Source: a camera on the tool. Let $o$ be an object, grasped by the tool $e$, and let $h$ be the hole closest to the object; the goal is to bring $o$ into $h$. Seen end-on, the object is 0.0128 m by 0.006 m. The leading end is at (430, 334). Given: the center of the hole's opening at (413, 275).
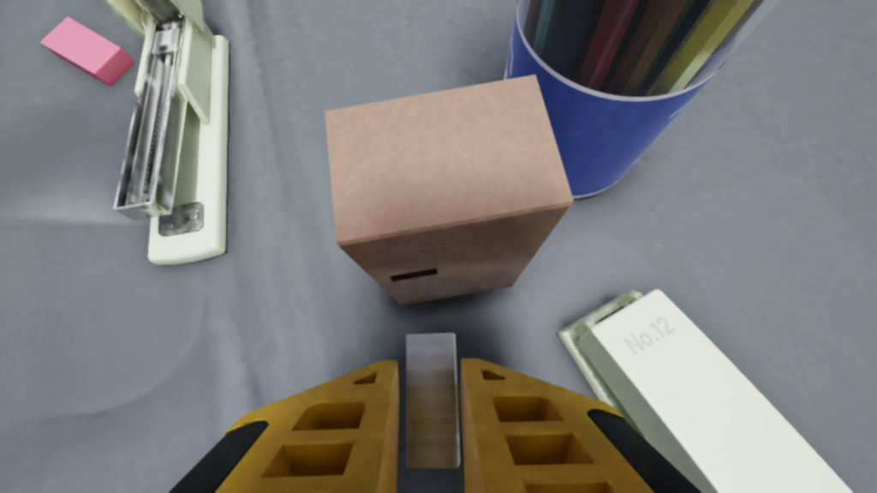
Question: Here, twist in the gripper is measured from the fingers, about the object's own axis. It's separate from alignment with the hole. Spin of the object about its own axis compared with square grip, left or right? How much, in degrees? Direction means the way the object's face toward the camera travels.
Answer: Left, 11 deg
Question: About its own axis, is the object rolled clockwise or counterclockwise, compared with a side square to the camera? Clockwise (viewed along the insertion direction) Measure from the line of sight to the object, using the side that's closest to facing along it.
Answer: Counterclockwise
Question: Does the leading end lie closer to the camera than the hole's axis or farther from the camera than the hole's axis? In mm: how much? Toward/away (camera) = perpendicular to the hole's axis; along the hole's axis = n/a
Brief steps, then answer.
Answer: Leading end at (430, 334), hole at (413, 275)
Gap along the axis ≈ 17.1 mm
Pushed straight in, it lands at (421, 274)
Its miss has a component of 0.3 px farther from the camera
Scale that way ≈ 0.82 px/mm
Offset = 0.3 / 0.82 = 0.4 mm
Answer: Farther, 0.4 mm
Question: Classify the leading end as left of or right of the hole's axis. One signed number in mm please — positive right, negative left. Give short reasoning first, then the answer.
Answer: Leading end at (430, 334), hole at (413, 275)
Gap along the axis ≈ 17.1 mm
Pushed straight in, it lands at (421, 274)
Its miss has a component of 7.8 px right
Scale that way ≈ 3.5 px/mm
Offset = 7.8 / 3.5 = 2.2 mm
Answer: 2.2
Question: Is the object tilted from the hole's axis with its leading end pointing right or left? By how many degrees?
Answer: Right, 8 deg
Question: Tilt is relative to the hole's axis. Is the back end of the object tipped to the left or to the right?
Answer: left
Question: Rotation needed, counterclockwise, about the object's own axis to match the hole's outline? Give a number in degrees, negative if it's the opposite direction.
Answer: -6
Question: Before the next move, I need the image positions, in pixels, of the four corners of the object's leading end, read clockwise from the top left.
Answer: (405, 334), (452, 332), (455, 334), (410, 335)
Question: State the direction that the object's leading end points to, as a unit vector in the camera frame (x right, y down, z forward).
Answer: [-0.03, -0.95, 0.30]
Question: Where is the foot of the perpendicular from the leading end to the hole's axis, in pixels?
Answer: (422, 335)
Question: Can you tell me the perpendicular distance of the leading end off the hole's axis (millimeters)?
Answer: 2.3 mm
